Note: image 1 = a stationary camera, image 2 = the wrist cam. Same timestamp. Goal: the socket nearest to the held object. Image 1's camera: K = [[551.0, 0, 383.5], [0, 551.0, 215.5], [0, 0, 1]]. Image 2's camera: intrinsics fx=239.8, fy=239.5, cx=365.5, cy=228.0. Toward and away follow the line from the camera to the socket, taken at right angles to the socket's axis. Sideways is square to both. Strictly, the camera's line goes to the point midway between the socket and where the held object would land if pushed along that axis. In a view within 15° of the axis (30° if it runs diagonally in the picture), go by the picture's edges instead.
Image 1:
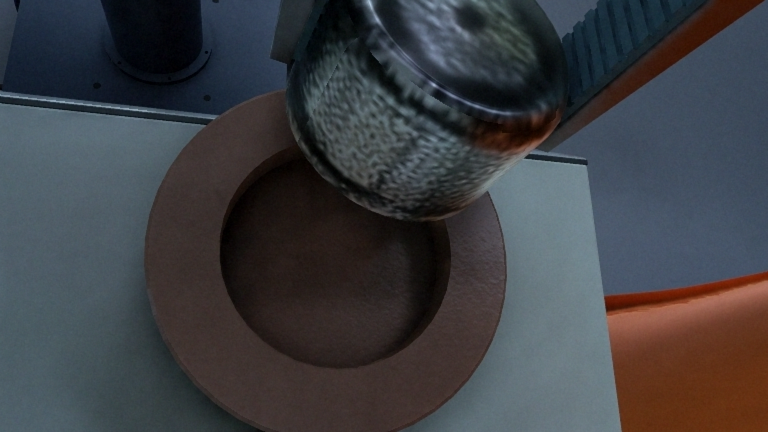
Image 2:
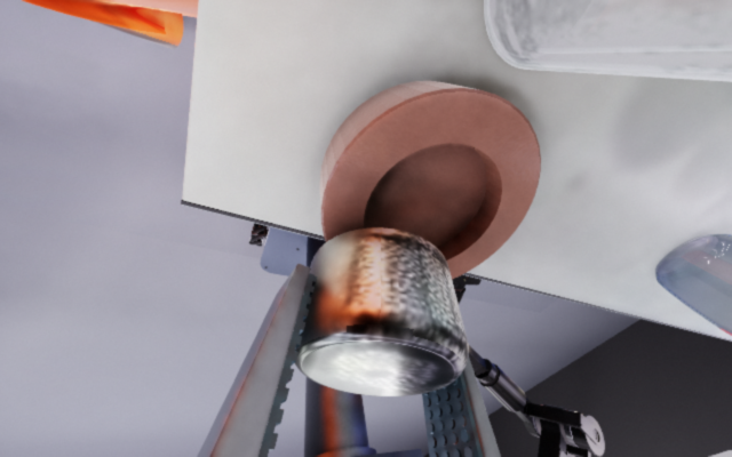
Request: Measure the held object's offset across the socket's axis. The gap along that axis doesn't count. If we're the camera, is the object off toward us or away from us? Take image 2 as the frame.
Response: away from us
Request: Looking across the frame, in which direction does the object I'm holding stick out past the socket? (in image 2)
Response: To the left.
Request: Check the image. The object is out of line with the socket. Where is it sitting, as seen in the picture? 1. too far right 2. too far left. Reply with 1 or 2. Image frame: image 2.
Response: 2
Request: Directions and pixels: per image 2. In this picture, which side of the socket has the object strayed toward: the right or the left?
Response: It has strayed toward the left.
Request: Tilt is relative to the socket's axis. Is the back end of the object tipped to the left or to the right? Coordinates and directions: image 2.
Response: left
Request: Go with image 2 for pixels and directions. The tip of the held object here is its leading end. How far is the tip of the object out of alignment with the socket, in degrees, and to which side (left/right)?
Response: 15 degrees, right
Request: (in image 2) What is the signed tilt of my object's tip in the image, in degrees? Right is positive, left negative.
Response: 15°
